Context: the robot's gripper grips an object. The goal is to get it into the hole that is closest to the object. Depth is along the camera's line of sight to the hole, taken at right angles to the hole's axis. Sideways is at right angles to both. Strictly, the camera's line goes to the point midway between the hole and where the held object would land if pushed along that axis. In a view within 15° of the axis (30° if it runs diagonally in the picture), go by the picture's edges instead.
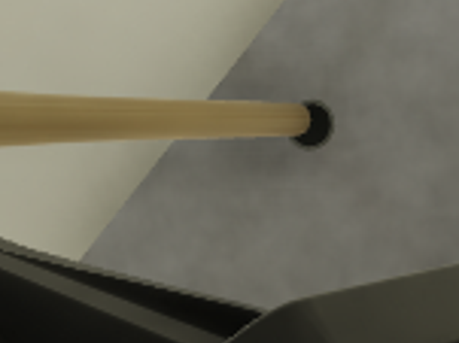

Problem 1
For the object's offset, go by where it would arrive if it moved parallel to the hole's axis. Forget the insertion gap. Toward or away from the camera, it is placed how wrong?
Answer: Too far away from the camera
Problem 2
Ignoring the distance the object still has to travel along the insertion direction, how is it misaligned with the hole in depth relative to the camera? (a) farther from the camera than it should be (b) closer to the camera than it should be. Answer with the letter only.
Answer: a
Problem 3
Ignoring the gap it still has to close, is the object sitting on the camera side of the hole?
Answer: No
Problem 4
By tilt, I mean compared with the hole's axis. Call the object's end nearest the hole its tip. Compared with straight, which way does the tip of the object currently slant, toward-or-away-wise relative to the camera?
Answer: Away from the camera
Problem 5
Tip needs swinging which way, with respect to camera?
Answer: Toward the camera.
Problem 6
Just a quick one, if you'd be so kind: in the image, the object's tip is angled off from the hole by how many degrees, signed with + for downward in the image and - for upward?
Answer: -9°
